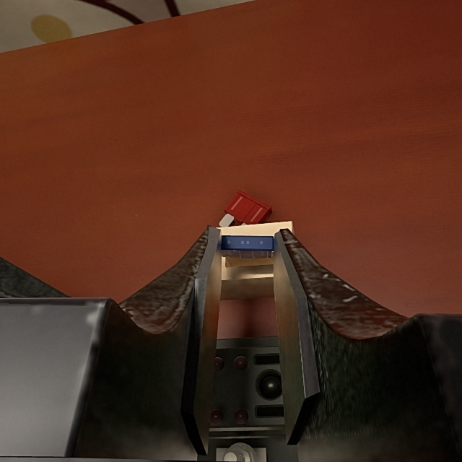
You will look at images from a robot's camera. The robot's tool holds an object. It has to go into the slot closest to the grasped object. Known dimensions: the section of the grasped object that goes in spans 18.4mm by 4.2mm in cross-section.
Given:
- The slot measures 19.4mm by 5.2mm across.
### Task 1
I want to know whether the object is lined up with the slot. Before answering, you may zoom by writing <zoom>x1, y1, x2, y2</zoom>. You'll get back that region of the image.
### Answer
<zoom>200, 190, 310, 300</zoom>
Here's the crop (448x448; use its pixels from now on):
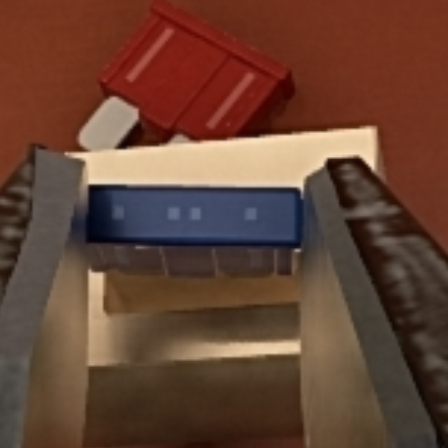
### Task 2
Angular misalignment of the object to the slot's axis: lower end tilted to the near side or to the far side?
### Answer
Far side
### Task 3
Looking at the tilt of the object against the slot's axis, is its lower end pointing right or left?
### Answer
Left
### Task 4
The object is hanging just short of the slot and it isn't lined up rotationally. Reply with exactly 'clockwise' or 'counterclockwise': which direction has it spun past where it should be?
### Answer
clockwise
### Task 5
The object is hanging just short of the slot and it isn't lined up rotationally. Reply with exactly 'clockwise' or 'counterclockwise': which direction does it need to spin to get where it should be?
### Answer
counterclockwise
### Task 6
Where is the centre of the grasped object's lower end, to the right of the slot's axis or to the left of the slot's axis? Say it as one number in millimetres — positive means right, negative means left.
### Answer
-0.3
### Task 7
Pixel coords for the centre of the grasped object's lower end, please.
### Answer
[195, 273]
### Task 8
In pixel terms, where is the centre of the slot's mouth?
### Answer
[203, 283]
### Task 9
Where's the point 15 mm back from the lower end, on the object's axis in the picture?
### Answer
[187, 229]
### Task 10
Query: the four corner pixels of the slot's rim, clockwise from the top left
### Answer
[104, 266], [305, 251], [307, 301], [102, 315]
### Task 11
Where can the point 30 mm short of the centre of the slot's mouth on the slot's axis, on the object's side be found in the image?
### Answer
[138, 129]
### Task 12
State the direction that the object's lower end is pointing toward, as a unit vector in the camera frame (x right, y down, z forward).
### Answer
[0.08, 0.31, 0.95]
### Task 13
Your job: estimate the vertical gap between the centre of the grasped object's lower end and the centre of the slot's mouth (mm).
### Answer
2.3 mm
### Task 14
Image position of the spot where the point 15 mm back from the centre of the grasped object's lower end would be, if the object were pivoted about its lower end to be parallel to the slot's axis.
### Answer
[164, 200]
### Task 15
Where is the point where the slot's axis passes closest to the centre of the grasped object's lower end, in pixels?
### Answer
[199, 273]
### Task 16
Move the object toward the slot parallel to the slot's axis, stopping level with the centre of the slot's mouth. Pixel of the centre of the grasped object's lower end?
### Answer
[200, 283]
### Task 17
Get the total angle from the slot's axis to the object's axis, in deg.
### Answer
12.9°
